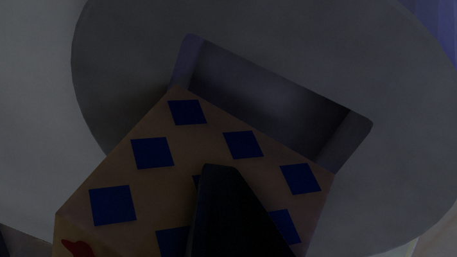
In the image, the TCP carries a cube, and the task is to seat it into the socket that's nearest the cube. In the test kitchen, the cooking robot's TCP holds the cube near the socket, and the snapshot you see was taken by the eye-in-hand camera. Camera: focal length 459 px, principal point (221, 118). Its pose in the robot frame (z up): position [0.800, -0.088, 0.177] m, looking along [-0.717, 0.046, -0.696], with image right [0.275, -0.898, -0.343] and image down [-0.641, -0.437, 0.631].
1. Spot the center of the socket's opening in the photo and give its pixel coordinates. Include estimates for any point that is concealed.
(246, 140)

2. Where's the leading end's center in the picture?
(228, 178)

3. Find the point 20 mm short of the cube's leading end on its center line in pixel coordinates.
(202, 220)

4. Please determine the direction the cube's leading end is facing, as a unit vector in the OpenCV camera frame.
[0.42, -0.57, 0.70]

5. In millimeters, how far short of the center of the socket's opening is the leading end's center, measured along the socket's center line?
4.1 mm

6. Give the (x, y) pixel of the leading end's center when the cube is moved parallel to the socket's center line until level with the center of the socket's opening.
(232, 169)

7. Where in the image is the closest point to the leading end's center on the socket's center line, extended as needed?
(242, 148)

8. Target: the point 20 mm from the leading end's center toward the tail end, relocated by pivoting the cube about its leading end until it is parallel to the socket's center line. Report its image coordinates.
(207, 223)

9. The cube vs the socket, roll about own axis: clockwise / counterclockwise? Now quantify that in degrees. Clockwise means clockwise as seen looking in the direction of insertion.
counterclockwise, 1°

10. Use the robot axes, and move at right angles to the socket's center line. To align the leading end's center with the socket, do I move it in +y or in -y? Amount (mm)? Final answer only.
+y, 0.5 mm

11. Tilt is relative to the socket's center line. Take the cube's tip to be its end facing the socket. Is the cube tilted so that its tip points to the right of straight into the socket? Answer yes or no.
yes

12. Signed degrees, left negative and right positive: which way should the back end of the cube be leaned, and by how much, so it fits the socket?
+6°

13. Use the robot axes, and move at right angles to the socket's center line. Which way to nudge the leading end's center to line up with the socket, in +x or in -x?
+x

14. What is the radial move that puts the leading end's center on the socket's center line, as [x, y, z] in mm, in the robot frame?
[16.8, 0.5, 0.0]

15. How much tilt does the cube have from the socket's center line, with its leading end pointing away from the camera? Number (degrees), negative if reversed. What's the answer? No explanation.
+1

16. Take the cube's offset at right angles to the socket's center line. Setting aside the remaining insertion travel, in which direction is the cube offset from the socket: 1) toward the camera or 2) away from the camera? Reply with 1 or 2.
2

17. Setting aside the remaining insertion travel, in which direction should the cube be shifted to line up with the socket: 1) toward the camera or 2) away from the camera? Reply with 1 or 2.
1

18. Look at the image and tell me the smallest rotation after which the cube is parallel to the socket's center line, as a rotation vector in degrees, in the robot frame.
[6, -1, 0]
